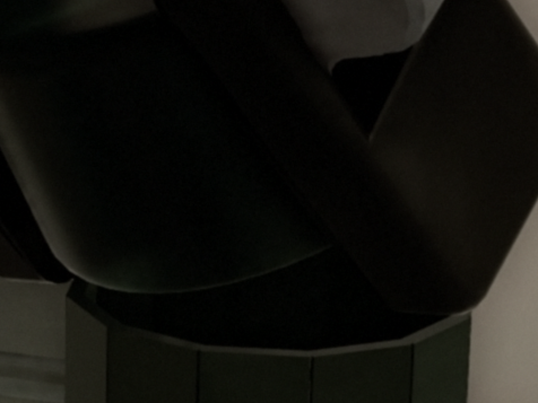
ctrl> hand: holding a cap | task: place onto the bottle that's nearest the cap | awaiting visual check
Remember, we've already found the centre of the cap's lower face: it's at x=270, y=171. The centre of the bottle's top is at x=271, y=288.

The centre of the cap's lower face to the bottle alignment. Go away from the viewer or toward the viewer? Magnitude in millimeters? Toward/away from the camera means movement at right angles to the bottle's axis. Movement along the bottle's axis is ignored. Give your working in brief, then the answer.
Leading end at x=270, y=171, bottle at x=271, y=288
Gap along the axis ≈ 9.7 mm
Pushed straight on, it lands at x=267, y=288
Its miss has a component of 0.4 px away from the viewer
Scale that way ≈ 3.75 px/mm
Offset = 0.4 / 3.75 = 0.1 mm
Final answer: 0.1 mm toward

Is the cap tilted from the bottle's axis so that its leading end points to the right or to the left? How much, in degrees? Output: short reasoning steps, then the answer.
Leading end at x=270, y=171
10 mm back along its center line: x=221, y=67
If it were straight, that would be at x=273, y=48
The difference has a component of 50.7 px to the left
At about 12.8 px/mm, that's 50.7 / 12.8 = 4.0 mm
Its top leans asin(4.0 / 10) = 24° that way, so its leading end points to the right
Final answer: 24 degrees right

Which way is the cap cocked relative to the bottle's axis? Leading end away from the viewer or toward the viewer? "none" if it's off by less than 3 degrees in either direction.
Away

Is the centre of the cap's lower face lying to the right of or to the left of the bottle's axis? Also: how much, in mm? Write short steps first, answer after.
Leading end at x=270, y=171, bottle at x=271, y=288
Gap along the axis ≈ 9.7 mm
Pushed straight on, it lands at x=267, y=288
Its miss has a component of 3.4 px to the left
Scale that way ≈ 12.44 px/mm
Offset = 3.4 / 12.44 = 0.3 mm
Final answer: 0.3 mm left

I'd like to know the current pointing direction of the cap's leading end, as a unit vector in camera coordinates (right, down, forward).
[0.38, 0.79, 0.49]
